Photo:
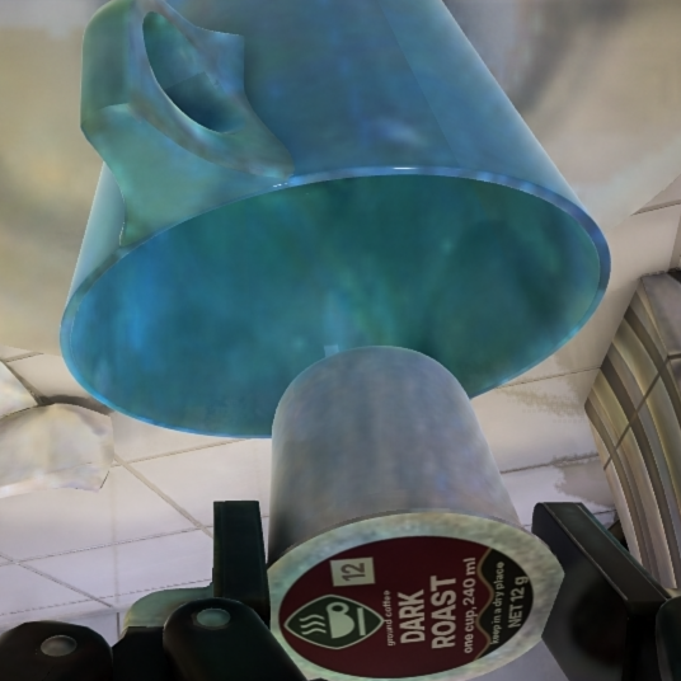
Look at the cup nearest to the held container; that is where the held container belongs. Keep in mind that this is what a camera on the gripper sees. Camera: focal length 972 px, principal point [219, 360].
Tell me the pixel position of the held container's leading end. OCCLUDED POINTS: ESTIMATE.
[367, 408]
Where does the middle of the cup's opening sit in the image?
[331, 336]
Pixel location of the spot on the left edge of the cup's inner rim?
[83, 379]
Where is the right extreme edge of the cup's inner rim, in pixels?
[597, 290]
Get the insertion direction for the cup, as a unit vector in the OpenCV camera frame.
[-0.09, -0.89, 0.44]
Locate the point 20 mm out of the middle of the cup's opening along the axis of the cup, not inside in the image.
[348, 438]
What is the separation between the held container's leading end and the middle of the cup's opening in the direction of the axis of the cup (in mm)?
8 mm
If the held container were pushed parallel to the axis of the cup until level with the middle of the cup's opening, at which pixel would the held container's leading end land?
[361, 373]
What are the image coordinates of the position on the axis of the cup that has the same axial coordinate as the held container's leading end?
[337, 374]
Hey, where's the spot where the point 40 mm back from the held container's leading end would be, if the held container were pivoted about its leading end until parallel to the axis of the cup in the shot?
[404, 615]
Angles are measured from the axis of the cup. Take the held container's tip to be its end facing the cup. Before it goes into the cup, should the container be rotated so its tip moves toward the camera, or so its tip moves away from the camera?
It should be rotated so its tip moves toward the camera.
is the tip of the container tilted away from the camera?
yes
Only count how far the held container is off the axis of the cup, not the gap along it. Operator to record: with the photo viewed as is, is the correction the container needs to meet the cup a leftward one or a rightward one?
Leftward
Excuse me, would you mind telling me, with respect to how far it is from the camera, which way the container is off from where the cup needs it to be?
Too far from the camera
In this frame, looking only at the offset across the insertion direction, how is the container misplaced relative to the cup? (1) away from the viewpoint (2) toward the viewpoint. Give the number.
1
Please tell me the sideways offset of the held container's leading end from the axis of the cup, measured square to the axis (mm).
19 mm
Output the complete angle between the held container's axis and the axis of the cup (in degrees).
21°
